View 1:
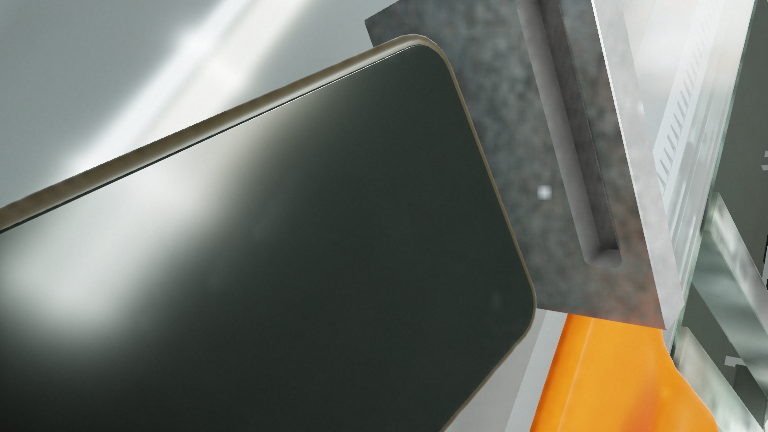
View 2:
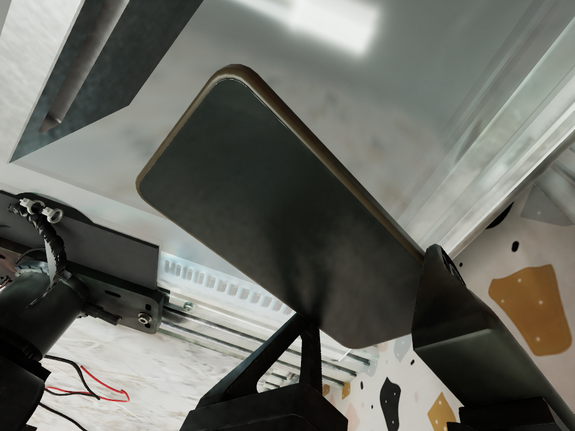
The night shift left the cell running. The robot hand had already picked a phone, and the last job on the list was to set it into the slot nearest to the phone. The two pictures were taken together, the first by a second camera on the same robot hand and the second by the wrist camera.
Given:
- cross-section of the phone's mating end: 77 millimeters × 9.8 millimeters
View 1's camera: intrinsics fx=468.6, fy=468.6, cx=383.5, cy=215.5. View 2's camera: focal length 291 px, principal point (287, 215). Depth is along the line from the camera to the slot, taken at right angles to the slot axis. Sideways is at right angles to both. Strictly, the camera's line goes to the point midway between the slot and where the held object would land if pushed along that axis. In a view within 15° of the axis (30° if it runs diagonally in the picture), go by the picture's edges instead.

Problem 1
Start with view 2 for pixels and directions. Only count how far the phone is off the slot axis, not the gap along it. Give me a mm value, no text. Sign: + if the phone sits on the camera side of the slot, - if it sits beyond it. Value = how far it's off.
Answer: -5.7
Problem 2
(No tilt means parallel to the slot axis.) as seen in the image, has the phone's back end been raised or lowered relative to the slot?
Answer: it's been raised.
